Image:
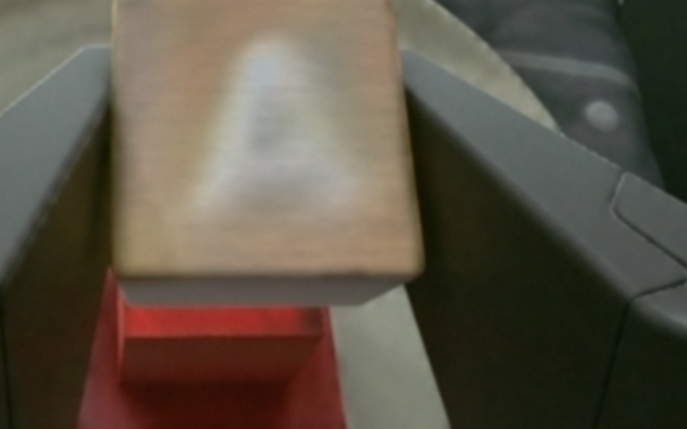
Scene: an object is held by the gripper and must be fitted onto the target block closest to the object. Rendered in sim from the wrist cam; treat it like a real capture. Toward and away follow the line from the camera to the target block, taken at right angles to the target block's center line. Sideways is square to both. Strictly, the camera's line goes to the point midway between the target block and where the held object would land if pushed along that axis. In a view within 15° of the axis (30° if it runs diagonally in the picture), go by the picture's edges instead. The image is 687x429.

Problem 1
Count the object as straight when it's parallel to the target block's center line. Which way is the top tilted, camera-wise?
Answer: Toward the camera.
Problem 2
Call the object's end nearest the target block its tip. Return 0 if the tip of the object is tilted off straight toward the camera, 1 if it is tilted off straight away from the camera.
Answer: 1
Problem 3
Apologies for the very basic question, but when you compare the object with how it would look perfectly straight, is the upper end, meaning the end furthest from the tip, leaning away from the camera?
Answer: No
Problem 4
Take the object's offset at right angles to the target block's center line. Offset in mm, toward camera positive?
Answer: 5.3 mm
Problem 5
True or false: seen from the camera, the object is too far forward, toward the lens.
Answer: True
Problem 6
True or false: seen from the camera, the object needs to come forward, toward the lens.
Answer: False
